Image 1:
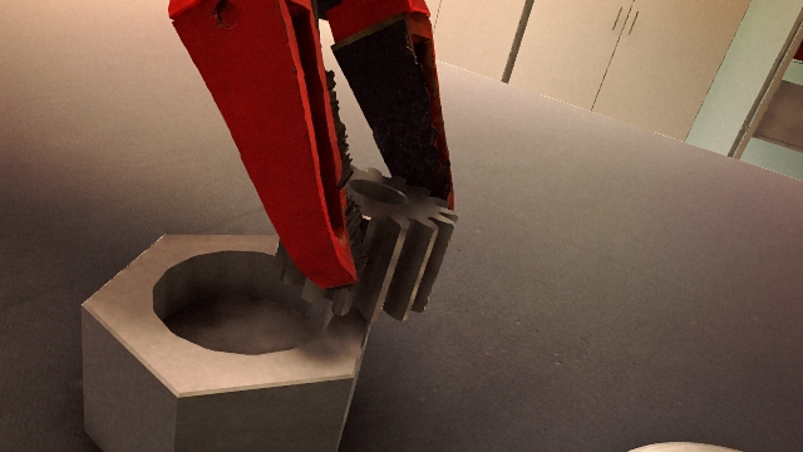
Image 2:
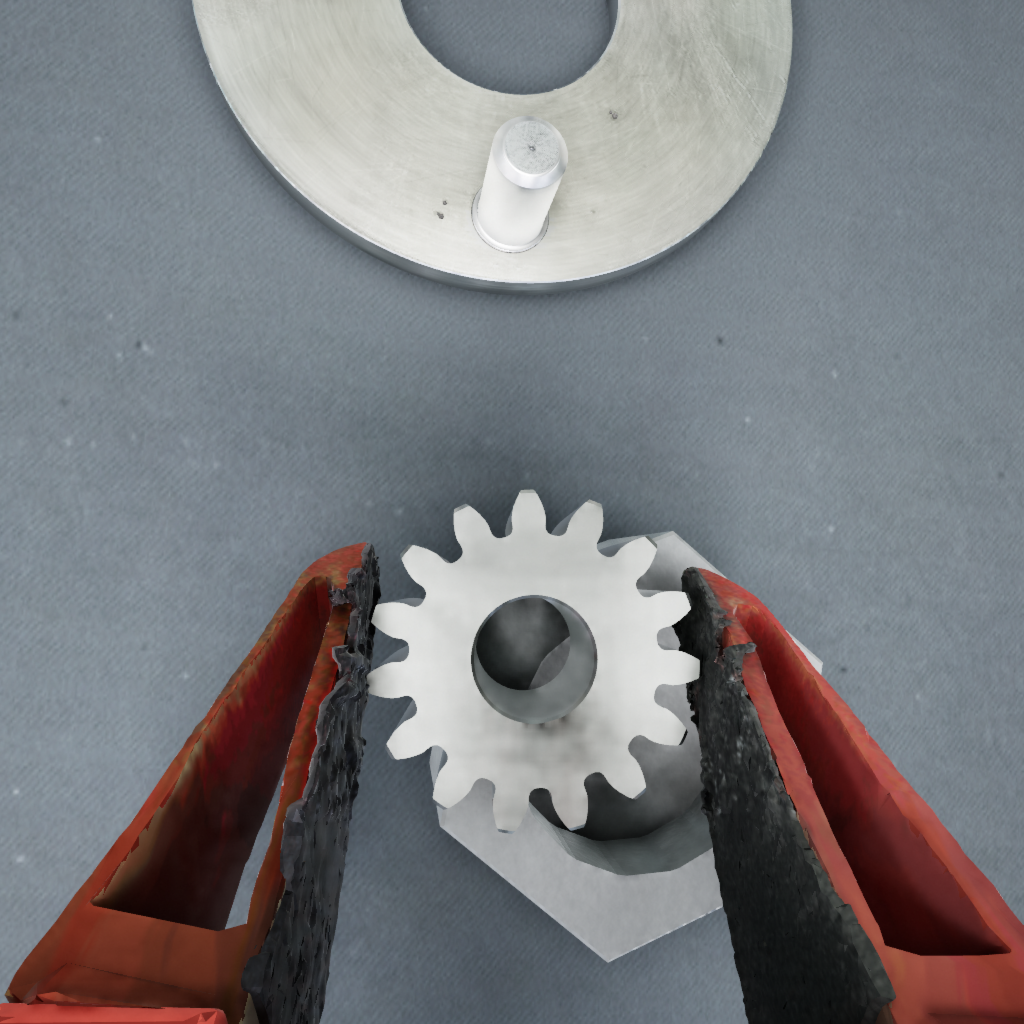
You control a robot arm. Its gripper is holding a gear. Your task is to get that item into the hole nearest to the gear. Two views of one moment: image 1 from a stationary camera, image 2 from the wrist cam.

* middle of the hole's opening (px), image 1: [247, 295]
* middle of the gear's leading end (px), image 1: [352, 278]
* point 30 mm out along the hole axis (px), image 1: [261, 186]
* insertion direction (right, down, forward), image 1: [-0.23, 0.87, 0.43]
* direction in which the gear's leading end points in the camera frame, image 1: [-0.29, 0.90, 0.33]
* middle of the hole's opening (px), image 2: [642, 740]
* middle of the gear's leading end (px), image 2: [523, 641]
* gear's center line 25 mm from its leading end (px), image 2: [534, 658]
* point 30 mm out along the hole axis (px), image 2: [722, 796]
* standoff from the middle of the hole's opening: 4.2 mm
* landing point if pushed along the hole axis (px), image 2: [518, 639]
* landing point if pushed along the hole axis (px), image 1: [349, 291]
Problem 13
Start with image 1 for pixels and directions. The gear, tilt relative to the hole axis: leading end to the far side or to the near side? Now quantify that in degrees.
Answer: near side, 5°
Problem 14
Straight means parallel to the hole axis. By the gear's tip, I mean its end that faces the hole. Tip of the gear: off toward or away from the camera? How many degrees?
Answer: Toward, 5°
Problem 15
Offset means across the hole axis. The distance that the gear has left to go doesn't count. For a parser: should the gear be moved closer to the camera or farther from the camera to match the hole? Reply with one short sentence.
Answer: It should be moved closer to the camera.
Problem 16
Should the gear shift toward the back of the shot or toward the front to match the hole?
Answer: Toward the front
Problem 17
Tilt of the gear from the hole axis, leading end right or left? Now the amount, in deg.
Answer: left, 4°
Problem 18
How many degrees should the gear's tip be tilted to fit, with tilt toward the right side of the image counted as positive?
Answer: 4°
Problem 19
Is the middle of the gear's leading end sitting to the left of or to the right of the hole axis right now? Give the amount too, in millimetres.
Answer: right, 25.6 mm
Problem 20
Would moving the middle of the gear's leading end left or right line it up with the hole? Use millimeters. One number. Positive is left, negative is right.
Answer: +25.6
